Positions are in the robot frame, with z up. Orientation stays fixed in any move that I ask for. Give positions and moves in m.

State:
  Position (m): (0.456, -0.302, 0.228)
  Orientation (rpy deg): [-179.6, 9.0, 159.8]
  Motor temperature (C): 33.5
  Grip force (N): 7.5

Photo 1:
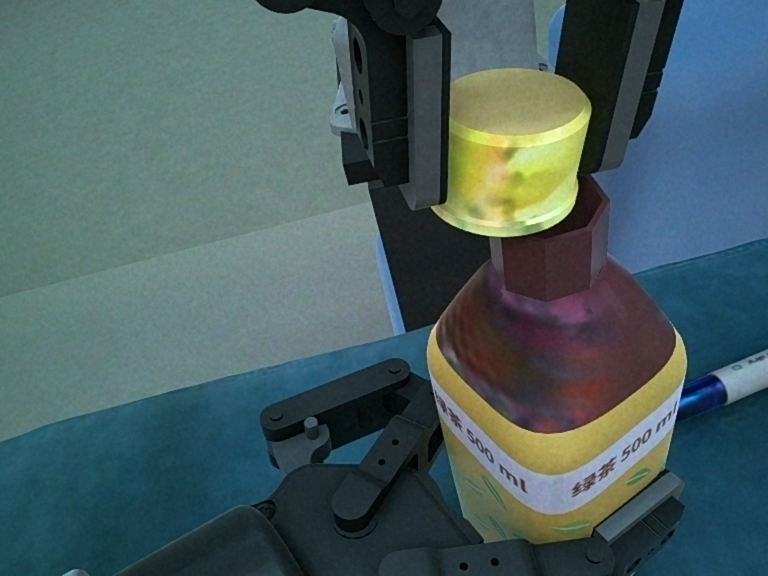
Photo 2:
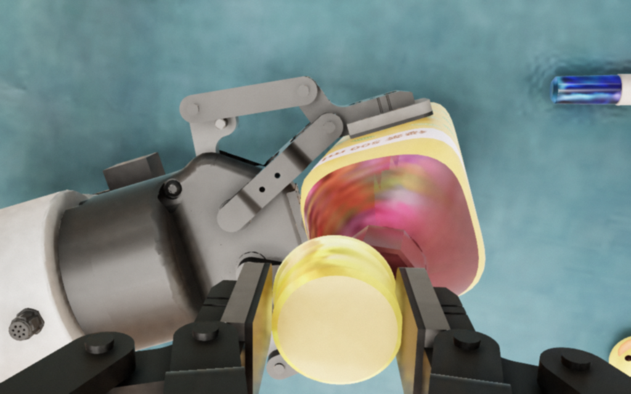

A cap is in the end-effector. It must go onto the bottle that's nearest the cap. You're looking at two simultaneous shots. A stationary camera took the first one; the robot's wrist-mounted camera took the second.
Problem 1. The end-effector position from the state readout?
(0.456, -0.302, 0.228)

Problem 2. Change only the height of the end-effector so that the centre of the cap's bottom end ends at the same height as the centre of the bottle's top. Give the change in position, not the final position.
(0.000, 0.000, -0.006)

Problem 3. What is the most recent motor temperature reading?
33.5 C
